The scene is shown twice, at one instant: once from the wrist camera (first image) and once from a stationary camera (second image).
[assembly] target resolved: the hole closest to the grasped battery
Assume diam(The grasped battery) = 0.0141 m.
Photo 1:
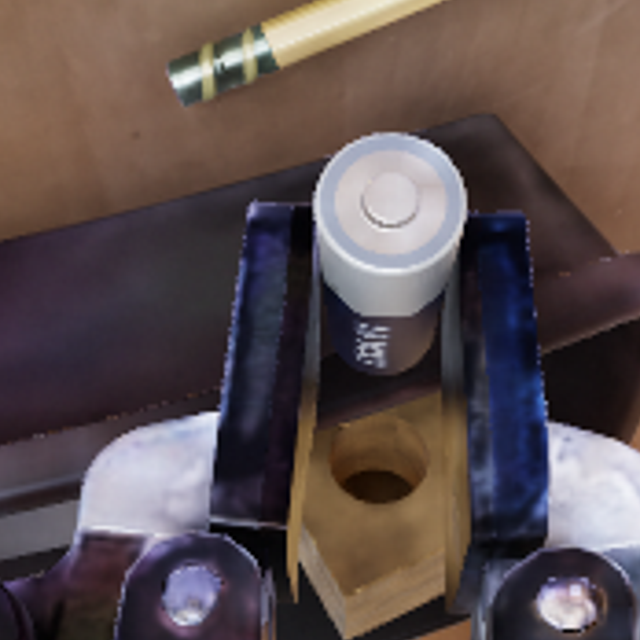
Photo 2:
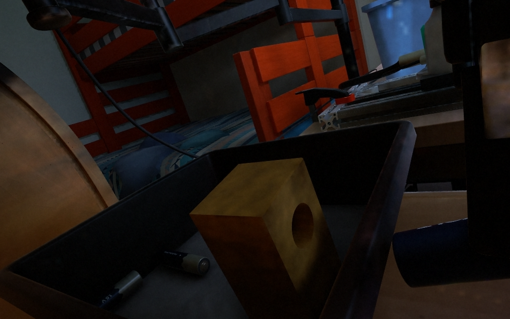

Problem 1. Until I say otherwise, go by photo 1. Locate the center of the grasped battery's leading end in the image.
[381, 324]

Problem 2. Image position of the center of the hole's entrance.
[379, 458]

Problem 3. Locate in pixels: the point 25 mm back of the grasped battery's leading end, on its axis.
[385, 273]

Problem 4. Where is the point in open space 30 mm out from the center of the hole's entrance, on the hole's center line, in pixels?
[385, 371]

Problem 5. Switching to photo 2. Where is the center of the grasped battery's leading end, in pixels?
[402, 259]

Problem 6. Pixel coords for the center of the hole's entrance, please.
[303, 225]

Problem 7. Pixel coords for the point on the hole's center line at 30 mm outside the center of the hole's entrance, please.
[404, 231]

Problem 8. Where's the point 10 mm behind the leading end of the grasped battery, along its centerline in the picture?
[444, 253]

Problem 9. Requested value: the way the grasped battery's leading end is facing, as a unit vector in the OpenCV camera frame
[-0.74, 0.35, 0.57]

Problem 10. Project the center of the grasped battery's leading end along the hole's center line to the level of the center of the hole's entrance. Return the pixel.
[306, 249]

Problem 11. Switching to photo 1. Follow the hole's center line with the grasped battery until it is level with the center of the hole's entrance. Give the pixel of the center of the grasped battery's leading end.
[376, 413]

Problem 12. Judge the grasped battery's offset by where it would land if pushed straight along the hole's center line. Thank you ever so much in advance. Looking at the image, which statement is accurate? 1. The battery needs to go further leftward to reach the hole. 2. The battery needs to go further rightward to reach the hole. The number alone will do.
2

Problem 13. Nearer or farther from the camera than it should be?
farther

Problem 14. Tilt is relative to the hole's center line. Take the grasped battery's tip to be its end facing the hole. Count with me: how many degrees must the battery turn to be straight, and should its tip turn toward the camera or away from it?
16 degrees, toward the camera.

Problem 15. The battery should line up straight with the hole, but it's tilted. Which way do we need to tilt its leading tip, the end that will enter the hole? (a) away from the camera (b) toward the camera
b

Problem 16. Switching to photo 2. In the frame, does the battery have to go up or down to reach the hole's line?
It has to go up in the frame.

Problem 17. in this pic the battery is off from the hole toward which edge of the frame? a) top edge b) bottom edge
b
